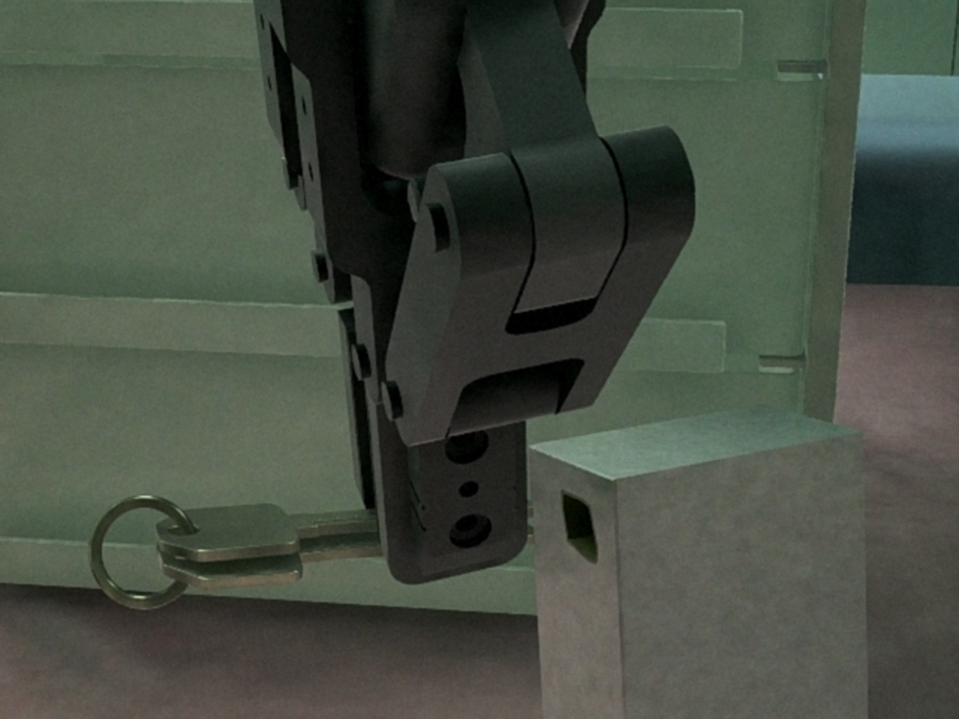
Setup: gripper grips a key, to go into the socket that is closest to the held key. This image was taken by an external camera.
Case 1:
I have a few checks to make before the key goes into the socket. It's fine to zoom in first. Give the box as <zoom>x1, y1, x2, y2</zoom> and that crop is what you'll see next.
<zoom>480, 430, 670, 620</zoom>
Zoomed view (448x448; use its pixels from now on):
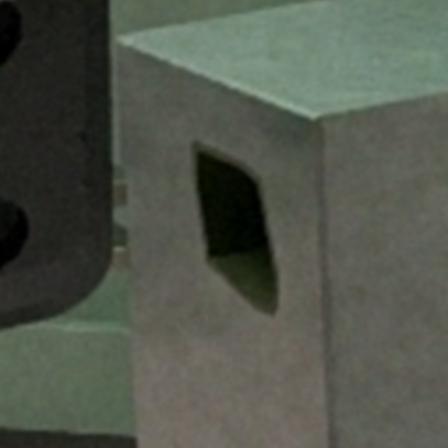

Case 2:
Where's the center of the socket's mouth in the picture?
(235, 228)

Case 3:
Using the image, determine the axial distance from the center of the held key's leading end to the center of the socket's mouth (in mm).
8.2 mm

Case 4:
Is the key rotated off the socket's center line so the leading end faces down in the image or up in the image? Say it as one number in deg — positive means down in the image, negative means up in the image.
6

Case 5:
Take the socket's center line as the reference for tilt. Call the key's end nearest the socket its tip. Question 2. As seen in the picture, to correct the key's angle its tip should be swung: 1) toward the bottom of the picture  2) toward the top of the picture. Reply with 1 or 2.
2

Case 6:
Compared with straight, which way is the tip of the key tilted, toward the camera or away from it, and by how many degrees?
Toward the camera, 6°

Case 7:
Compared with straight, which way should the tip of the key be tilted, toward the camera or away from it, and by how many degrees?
Away from the camera, 6°

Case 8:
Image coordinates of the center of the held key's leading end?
(128, 212)

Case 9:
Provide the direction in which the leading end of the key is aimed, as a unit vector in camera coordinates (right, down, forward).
[0.95, -0.04, 0.31]

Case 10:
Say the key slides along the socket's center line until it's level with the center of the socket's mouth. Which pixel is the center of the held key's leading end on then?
(232, 191)

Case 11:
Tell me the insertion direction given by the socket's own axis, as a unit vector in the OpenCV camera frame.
[0.90, -0.13, 0.42]

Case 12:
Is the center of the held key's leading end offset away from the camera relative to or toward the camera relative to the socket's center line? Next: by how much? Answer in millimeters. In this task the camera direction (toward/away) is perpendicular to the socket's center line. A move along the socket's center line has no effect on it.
toward, 0.7 mm

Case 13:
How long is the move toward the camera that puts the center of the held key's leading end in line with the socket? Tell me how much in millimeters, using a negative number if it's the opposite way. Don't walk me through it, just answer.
-0.7

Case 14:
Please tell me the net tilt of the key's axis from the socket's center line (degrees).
9 deg
